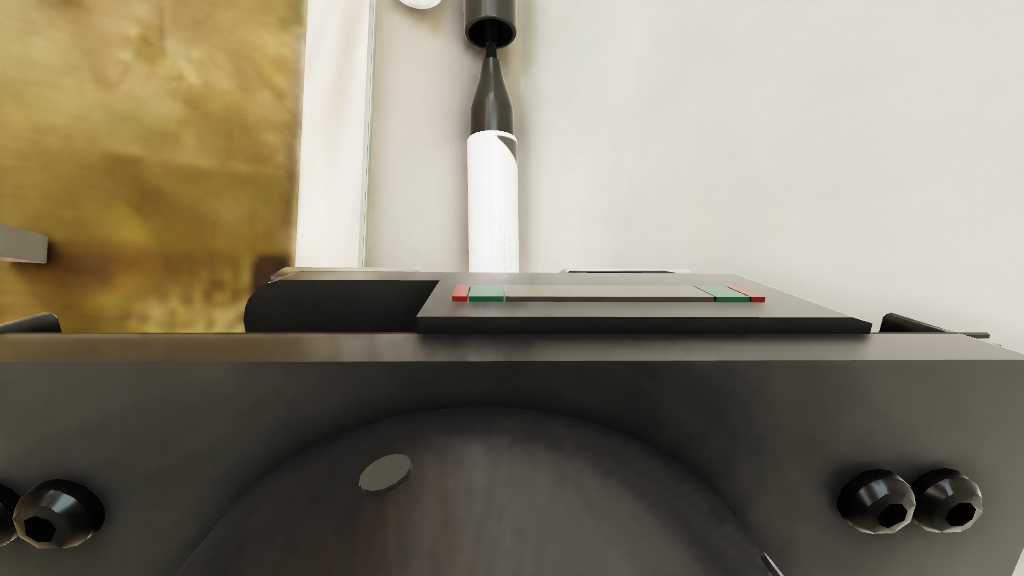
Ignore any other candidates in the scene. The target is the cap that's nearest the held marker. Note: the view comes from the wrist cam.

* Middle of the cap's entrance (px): (490, 34)
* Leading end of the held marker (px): (490, 41)
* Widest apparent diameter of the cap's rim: 45 px
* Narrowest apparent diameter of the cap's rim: 28 px
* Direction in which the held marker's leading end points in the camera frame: [-0.01, -1.00, 0.01]
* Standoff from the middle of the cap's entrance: 0.8 mm
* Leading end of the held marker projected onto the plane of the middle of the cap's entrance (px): (490, 39)
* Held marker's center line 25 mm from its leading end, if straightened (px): (491, 113)

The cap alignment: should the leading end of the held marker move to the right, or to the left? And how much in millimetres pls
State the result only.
0.0 mm

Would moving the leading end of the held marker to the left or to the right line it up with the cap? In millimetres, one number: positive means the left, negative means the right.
0.0

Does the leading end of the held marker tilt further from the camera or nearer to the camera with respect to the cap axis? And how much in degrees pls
1 deg further

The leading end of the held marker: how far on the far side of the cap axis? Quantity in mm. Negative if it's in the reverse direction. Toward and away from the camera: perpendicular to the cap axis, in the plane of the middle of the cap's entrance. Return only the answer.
+2.8

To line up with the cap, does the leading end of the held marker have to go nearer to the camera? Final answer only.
Yes
